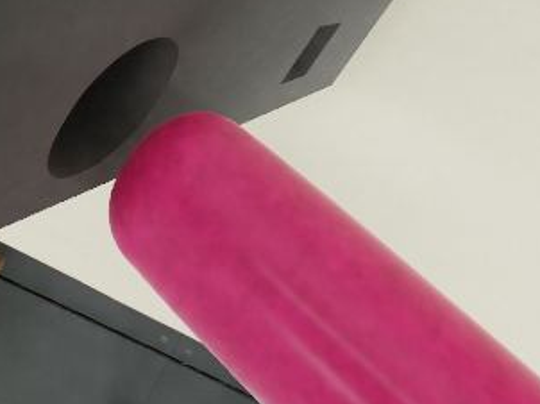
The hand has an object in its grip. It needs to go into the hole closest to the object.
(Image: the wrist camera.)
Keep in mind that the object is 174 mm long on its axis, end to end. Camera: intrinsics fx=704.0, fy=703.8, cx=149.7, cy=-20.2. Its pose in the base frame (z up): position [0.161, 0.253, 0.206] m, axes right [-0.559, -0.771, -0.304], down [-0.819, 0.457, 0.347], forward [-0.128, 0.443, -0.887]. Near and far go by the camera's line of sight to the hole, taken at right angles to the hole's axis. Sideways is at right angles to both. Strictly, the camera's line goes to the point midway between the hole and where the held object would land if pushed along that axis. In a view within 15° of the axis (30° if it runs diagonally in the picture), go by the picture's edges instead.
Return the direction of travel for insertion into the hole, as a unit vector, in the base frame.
[0.80, 0.47, -0.37]
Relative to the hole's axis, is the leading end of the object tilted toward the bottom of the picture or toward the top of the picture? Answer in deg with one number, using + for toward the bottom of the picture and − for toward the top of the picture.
1
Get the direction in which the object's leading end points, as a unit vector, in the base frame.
[0.81, 0.48, -0.35]
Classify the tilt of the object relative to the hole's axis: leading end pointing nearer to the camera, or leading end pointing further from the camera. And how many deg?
1° nearer
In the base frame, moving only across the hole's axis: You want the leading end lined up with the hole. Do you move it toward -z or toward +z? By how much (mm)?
3 mm +z
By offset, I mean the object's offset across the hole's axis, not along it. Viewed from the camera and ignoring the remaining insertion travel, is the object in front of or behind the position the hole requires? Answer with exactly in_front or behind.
behind
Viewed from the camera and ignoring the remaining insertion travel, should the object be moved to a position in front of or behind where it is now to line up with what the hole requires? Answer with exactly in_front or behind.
in_front
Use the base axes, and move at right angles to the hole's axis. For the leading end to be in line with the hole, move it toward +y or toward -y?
-y
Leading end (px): [139, 149]
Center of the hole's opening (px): [116, 108]
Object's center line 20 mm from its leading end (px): [260, 262]
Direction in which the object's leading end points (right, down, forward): [-0.71, -0.56, 0.42]
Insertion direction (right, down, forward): [-0.70, -0.57, 0.43]
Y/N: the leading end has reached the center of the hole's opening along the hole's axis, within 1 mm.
No
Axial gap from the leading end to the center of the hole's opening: 4 mm
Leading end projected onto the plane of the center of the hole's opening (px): [117, 128]
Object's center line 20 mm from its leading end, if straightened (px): [258, 264]
